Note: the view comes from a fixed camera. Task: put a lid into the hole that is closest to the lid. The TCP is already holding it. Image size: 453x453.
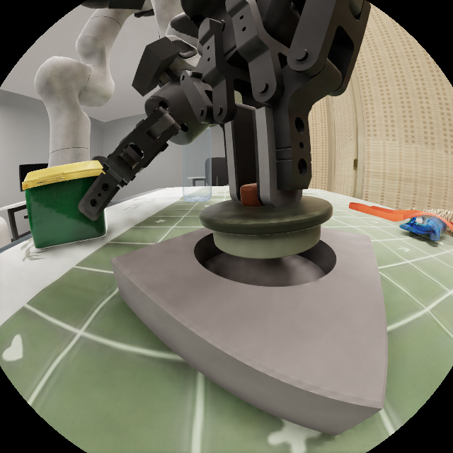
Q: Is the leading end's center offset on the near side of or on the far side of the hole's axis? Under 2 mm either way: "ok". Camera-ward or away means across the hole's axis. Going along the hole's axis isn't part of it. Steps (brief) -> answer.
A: Leading end at (267, 234), hole at (265, 246)
Gap along the axis ≈ 3.6 mm
Pushed straight in, it lands at (266, 241)
Its miss has a component of 4.2 px to the far side
Scale that way ≈ 0.79 px/mm
Offset = 4.2 / 0.79 = 5.3 mm
Answer: far side
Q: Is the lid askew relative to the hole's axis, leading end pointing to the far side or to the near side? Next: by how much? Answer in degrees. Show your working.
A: If it were straight, the lid would be seen about 72° from end-on
It's seen about 70° from end-on
Its back end leans 72 - 70 = 2° to the near side, so its leading end points to the far side
Answer: 2° to the far side
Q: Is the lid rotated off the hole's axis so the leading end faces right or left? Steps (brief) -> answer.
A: Leading end at (267, 234)
10 mm back along its center line: (265, 213)
If it were straight, that would be at (268, 213)
The difference has a component of 2.5 px left
At about 2.22 px/mm, that's 2.5 / 2.22 = 1.1 mm
Its back end leans asin(1.1 / 10) = 6° that way, so its leading end points right
Answer: right
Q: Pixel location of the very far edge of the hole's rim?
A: (267, 226)
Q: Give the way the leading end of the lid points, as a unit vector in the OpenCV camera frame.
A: [0.12, 0.95, 0.28]
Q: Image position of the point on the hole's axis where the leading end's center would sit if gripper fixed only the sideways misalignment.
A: (266, 238)
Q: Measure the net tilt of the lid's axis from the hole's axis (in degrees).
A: 7
